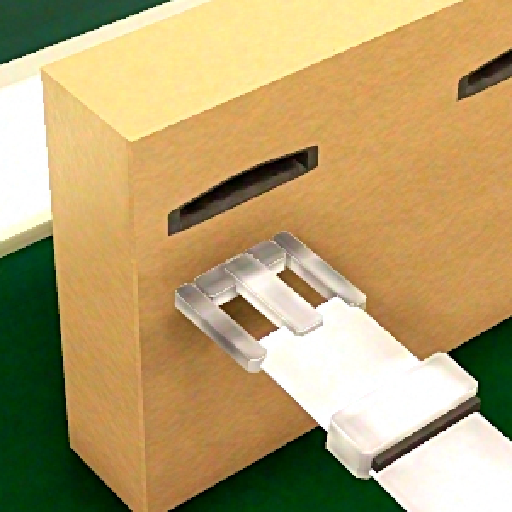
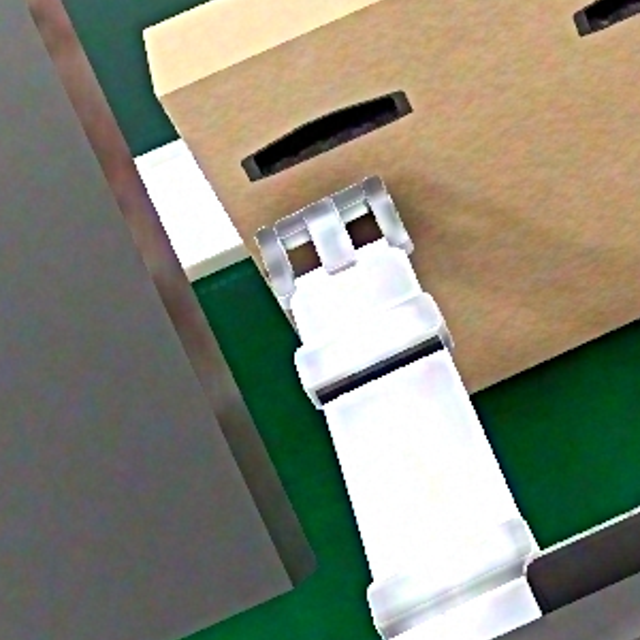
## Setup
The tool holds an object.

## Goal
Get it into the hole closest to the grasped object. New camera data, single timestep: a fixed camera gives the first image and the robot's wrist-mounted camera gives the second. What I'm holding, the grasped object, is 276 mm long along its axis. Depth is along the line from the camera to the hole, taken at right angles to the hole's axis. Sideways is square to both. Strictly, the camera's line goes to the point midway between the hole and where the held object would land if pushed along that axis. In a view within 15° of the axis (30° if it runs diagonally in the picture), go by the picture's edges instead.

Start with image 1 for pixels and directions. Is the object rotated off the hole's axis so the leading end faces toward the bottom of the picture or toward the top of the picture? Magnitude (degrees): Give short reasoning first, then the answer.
Leading end at [228, 260]
30 mm back along its center line: [366, 389]
If it were straight, that would be at [368, 378]
The difference has a component of 9.1 px toward the bottom of the picture
At about 7.72 px/mm, that's 9.1 / 7.72 = 1.2 mm
Its back end leans asin(1.2 / 30) = 2° that way, so its leading end points toward the top of the picture
Final answer: up, 2°
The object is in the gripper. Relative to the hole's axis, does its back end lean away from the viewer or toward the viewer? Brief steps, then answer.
If it were straight, the object would be seen about 52° from end-on
It's seen about 55° from end-on
Its back end leans 55 - 52 = 3° away from the viewer, so its leading end points toward the viewer
Final answer: away
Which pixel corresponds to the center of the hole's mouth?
[245, 186]
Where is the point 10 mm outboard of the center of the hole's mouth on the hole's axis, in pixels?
[289, 222]
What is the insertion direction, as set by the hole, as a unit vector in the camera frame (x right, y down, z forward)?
[-0.66, -0.49, 0.58]
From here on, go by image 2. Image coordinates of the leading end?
[318, 204]
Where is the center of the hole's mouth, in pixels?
[325, 133]
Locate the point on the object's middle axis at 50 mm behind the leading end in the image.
[390, 421]
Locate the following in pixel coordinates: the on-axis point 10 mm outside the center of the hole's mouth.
[337, 166]
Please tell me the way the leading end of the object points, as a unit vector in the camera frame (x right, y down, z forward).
[-0.33, -0.64, 0.69]
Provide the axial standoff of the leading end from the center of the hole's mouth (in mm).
3.5 mm
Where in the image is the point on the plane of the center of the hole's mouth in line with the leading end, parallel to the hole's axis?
[314, 192]
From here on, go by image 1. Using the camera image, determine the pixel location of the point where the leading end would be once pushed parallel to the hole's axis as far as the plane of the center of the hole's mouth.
[213, 247]
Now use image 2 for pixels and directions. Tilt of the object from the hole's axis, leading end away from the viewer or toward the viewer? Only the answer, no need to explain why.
toward
